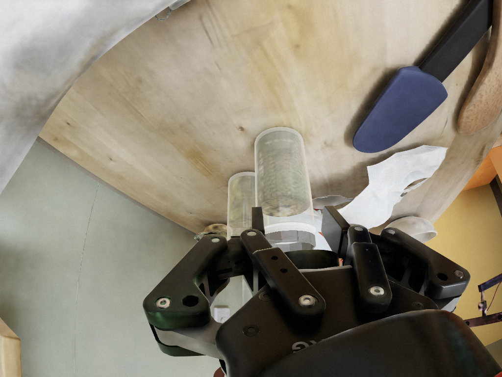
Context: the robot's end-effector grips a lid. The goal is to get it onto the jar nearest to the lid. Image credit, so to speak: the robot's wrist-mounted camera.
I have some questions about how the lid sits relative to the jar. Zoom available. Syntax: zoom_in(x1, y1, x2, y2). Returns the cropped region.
zoom_in(200, 140, 380, 320)
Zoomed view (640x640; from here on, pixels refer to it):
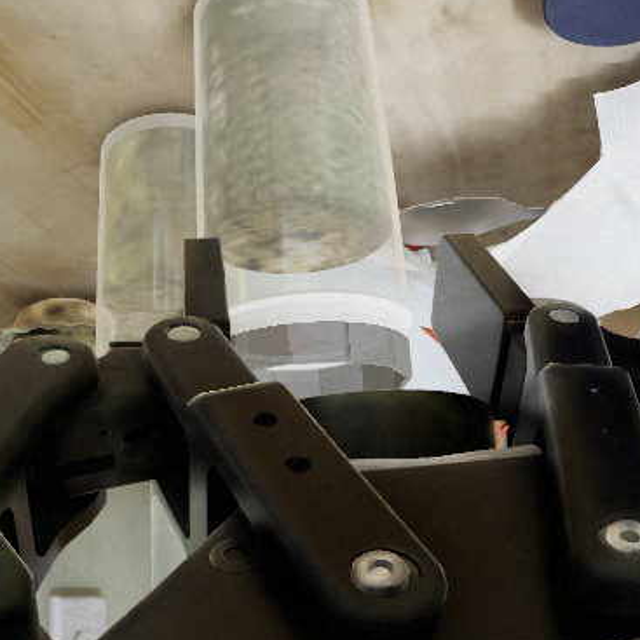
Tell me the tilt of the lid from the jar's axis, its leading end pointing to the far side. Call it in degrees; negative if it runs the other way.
3
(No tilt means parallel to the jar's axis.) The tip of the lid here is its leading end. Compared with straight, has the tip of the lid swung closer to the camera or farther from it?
farther
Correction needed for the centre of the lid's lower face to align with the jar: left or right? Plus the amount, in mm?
7.6 mm left
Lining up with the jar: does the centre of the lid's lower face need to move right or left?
left
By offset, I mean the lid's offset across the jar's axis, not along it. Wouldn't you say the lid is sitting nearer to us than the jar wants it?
Yes
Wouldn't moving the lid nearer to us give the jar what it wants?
No
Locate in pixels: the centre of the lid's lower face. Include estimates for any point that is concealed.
(350, 431)
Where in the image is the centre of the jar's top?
(308, 389)
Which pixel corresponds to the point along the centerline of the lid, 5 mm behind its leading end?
(352, 458)
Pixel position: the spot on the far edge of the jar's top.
(311, 411)
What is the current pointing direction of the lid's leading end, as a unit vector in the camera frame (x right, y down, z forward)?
[-0.01, -0.85, 0.53]
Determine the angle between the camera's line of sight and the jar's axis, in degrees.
76
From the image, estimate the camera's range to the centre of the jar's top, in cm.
18.7 cm
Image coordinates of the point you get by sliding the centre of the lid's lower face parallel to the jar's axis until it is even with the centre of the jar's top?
(343, 349)
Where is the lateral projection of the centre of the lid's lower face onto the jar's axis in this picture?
(312, 460)
